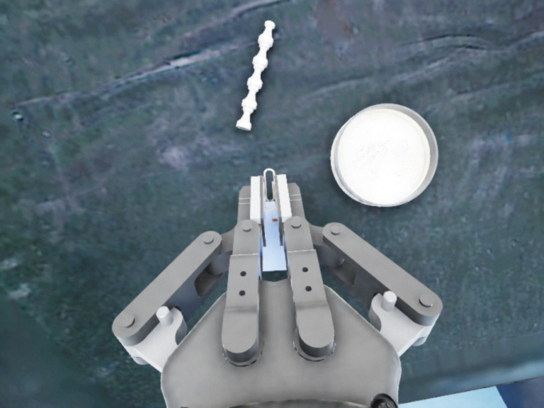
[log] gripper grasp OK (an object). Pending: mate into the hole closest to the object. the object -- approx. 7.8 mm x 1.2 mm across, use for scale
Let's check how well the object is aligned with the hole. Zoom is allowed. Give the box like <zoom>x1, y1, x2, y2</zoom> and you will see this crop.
<zoom>210, 150, 310, 250</zoom>
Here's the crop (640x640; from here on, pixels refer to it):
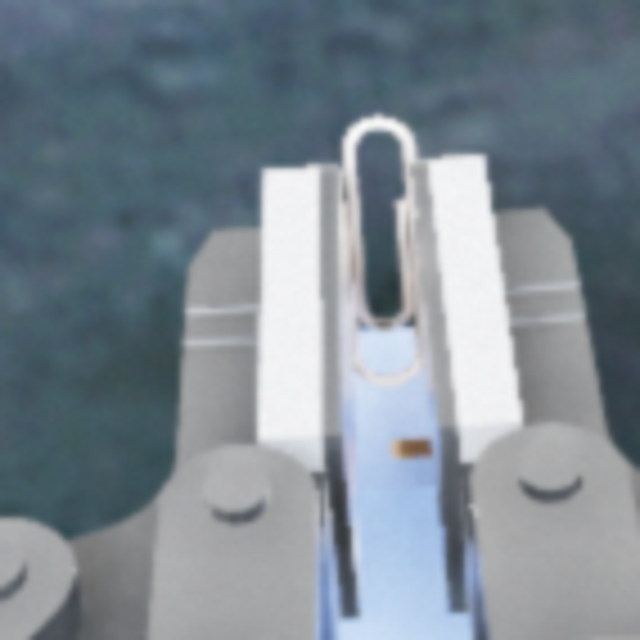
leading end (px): (390, 386)
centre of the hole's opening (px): (443, 446)
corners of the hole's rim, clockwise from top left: (393, 440), (491, 434), (494, 452), (394, 458)
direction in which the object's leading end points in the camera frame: [0.06, 0.87, 0.50]
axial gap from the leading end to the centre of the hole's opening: 7.4 mm
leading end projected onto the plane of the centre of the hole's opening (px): (393, 449)
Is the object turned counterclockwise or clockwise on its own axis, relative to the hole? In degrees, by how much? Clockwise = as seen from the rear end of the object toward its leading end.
clockwise, 0.2°
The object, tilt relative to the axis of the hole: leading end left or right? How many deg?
right, 1.1°
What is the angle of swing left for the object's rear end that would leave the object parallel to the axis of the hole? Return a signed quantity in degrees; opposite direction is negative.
-1.1
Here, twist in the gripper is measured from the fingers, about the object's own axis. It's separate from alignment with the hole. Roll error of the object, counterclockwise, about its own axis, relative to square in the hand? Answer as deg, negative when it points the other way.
-0.2
